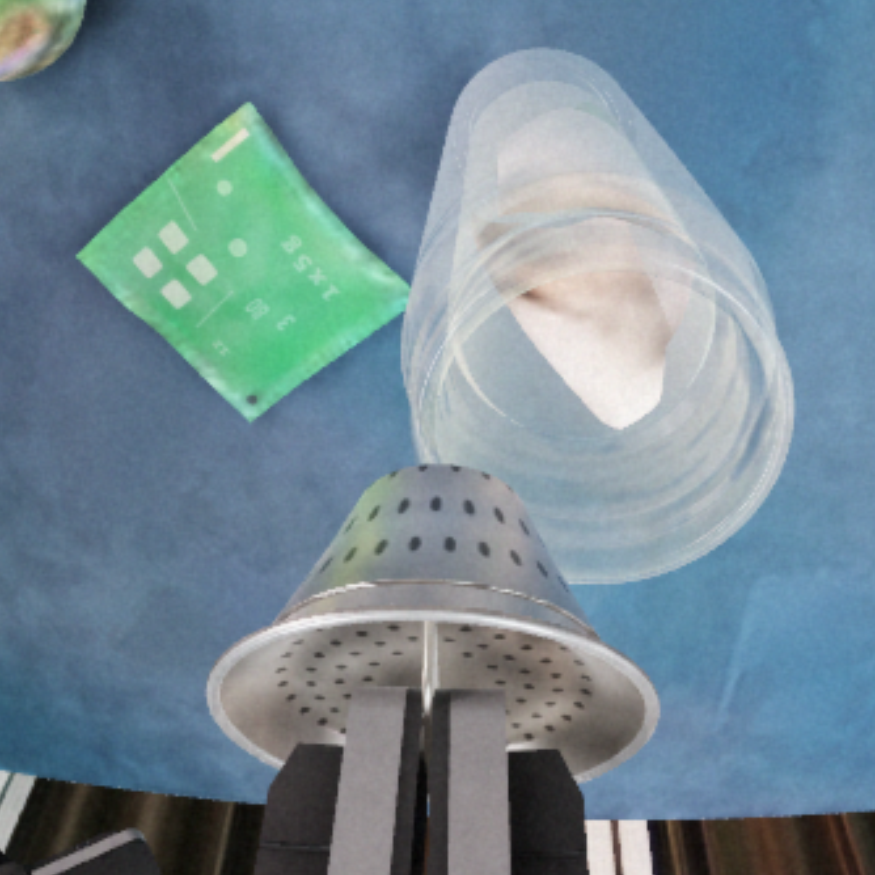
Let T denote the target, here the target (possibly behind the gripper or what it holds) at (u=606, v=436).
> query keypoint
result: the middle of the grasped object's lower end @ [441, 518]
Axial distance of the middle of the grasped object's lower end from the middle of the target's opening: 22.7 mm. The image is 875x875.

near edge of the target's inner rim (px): [604, 271]
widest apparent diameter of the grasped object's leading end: 177 px
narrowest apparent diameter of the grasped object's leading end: 107 px
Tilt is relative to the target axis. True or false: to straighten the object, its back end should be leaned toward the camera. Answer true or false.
true
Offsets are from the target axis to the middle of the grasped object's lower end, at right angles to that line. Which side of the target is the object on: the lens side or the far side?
the lens side
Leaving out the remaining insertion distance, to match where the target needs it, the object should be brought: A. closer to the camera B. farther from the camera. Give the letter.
B
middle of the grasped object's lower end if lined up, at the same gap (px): [624, 532]
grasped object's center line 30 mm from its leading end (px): [430, 754]
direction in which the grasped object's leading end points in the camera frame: [0.05, -0.77, 0.64]
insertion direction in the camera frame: [0.07, -0.54, 0.84]
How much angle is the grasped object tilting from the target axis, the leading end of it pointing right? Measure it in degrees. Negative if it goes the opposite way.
1
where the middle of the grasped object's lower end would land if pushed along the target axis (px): [450, 423]
